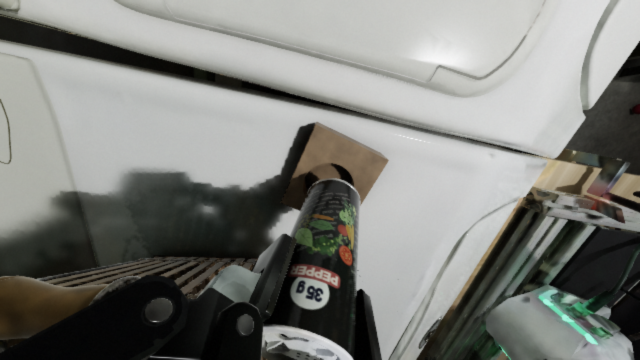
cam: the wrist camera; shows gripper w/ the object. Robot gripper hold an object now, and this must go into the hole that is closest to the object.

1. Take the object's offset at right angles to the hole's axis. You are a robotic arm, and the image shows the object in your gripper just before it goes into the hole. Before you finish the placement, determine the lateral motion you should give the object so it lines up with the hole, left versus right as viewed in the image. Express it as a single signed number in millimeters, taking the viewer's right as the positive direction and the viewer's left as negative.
-3.4 mm
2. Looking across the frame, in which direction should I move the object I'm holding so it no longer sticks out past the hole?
To the left.
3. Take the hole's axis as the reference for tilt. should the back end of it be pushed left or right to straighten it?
right
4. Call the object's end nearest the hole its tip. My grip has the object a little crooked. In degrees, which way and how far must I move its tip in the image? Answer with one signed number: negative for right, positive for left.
10°
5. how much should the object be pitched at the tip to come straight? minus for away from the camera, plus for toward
-10°
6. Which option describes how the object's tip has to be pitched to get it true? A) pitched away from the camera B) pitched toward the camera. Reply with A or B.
A
